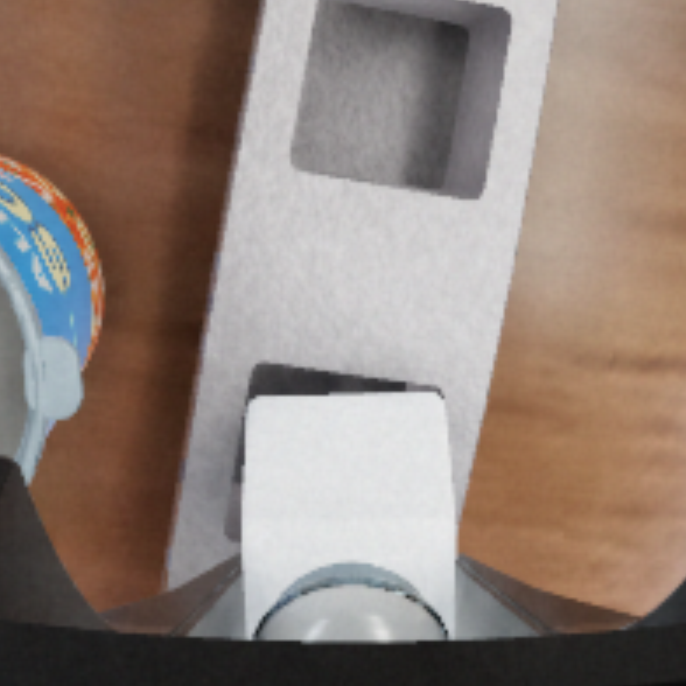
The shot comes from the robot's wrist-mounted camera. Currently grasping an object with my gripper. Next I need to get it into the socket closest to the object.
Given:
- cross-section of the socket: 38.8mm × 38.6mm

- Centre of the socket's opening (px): (333, 466)
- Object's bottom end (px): (347, 481)
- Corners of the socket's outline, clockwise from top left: (253, 359), (446, 387), (408, 562), (221, 539)
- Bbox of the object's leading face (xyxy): [248, 389, 442, 564]
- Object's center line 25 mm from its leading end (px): (348, 536)
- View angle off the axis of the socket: 21°
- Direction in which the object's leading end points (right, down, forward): [0.03, -0.03, 1.00]
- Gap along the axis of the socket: 3.5 mm
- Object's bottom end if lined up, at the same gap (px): (335, 472)
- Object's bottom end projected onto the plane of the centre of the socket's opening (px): (345, 475)

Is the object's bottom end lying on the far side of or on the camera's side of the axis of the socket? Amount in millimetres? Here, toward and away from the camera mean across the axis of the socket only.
2.7 mm to the far side

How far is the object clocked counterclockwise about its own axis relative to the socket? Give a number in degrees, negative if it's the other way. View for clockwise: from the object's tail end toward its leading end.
12

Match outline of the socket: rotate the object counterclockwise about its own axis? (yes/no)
No

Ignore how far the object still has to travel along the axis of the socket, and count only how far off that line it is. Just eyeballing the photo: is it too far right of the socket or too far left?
It's too far right.

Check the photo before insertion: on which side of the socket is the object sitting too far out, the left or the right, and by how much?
The right, 1.5 mm

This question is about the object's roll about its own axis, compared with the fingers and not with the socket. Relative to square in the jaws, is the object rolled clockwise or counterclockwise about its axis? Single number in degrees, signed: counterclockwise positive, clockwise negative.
2

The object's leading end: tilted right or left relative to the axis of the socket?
Right
